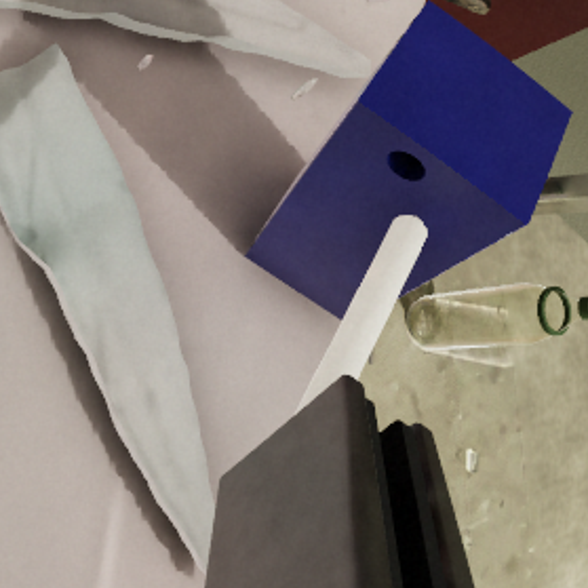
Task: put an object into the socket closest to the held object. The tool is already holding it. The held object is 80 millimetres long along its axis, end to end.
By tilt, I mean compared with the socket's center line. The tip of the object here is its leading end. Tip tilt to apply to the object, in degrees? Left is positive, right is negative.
-1.7°

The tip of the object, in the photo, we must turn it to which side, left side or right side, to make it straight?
right

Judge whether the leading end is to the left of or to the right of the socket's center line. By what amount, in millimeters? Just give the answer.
right, 6 mm

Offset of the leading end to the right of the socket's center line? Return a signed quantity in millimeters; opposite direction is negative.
6

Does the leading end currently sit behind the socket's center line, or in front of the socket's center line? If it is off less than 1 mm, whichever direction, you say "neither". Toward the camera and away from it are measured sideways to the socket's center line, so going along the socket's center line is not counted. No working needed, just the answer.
behind

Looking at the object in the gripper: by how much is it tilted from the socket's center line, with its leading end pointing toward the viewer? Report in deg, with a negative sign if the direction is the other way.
3.0

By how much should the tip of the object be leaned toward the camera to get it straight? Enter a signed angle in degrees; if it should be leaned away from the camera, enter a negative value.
-3.0°

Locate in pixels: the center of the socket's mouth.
(405, 166)

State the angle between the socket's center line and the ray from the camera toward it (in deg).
53.7°

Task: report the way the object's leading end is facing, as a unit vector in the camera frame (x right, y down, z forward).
[0.43, -0.84, 0.32]

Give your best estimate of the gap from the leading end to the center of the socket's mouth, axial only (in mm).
4 mm

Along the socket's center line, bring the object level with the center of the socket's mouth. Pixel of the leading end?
(422, 205)

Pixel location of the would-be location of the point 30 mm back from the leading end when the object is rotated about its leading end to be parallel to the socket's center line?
(343, 352)
